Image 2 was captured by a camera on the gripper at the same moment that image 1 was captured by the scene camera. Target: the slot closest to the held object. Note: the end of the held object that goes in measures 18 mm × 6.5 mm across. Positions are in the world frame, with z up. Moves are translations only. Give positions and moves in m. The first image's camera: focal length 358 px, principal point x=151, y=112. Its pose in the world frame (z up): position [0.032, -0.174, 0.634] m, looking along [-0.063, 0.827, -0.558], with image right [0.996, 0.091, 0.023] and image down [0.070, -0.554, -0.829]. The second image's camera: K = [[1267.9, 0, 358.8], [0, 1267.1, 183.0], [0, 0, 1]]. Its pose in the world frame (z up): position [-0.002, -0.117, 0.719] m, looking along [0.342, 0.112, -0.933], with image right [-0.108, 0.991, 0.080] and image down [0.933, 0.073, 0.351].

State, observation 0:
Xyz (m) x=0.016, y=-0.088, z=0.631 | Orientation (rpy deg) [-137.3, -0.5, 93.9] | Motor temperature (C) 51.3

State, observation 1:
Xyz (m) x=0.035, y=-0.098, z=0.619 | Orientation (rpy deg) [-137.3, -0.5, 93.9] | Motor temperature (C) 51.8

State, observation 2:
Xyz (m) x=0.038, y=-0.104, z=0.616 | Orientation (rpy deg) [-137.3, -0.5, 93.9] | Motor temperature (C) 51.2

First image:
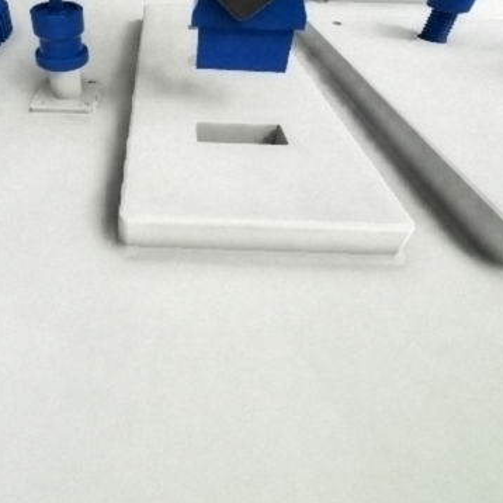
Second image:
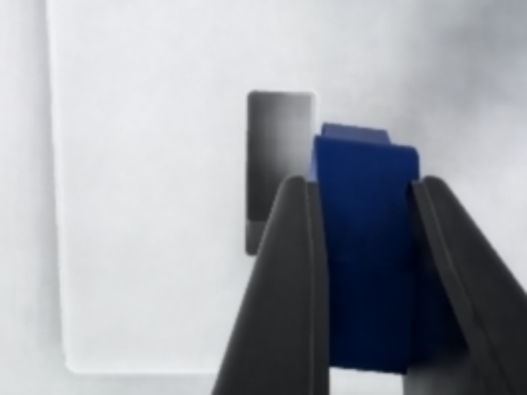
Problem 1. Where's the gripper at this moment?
x=0.038, y=-0.104, z=0.616
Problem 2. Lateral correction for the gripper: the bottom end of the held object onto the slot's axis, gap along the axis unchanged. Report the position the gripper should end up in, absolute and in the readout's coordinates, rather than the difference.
x=0.040, y=-0.110, z=0.616
